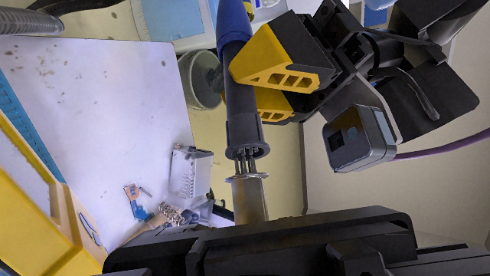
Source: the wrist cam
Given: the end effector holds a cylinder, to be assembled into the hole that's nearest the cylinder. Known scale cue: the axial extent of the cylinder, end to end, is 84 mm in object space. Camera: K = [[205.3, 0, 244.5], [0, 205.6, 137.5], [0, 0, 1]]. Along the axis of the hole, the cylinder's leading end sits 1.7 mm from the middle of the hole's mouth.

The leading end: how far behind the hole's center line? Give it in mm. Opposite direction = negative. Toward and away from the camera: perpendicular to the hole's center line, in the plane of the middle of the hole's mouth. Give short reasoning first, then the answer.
Leading end at (244, 158), hole at (247, 153)
Gap along the axis ≈ 1.7 mm
Pushed straight in, it lands at (244, 155)
Its miss has a component of 1.9 px away from the viewer
Scale that way ≈ 0.53 px/mm
Offset = 1.9 / 0.53 = 3.6 mm
=> 3.6
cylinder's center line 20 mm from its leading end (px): (247, 188)
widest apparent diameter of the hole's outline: 32 px
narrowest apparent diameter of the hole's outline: 12 px
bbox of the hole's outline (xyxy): [231, 147, 264, 159]
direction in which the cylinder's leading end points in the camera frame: [-0.12, -0.94, 0.33]
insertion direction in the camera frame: [-0.10, -0.90, 0.43]
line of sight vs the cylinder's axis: 76°
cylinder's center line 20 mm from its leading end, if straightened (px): (247, 188)
